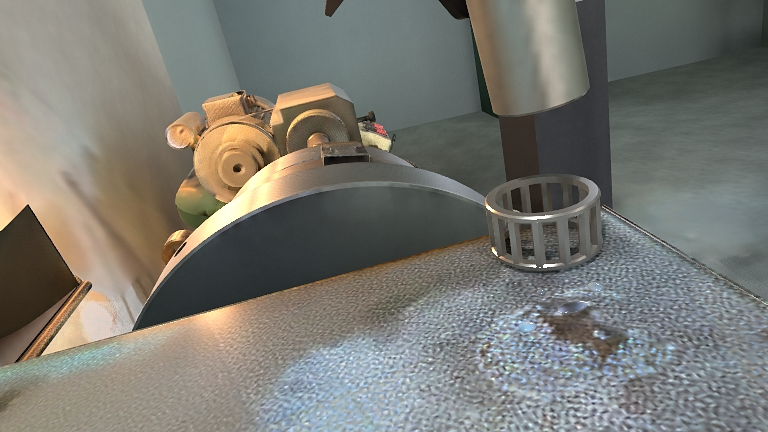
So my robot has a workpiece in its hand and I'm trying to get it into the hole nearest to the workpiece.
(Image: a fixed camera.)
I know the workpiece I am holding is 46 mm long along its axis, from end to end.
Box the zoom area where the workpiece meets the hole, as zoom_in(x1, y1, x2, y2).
zoom_in(400, 0, 700, 300)
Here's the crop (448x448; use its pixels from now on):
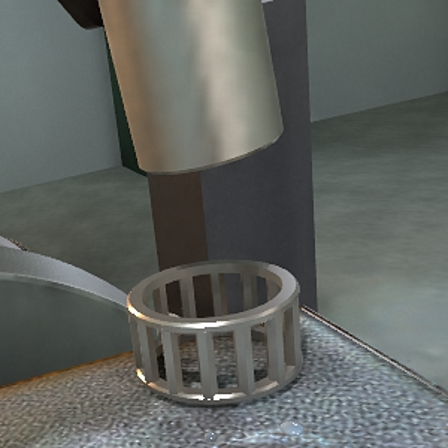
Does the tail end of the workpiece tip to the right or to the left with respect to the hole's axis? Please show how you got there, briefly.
Bottom at [209, 150]
10 mm back along its center line: [194, 80]
If it were straight, that would be at [203, 78]
The difference has a component of 8.5 px to the left
At about 7.74 px/mm, that's 8.5 / 7.74 = 1.1 mm
Its tail end leans asin(1.1 / 10) = 6° that way, so its bottom points to the right
Answer: left
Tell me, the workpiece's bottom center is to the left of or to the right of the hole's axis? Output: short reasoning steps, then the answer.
Bottom at [209, 150], hole at [209, 289]
Gap along the axis ≈ 20.3 mm
Pushed straight in, it lands at [221, 283]
Its miss has a component of 12.4 px to the right
Scale that way ≈ 6.97 px/mm
Offset = 12.4 / 6.97 = 1.8 mm
Answer: right
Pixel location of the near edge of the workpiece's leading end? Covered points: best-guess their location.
[211, 168]
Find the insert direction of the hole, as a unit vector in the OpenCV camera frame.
[0.21, 0.90, 0.38]
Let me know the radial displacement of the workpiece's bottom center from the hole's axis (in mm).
2.6
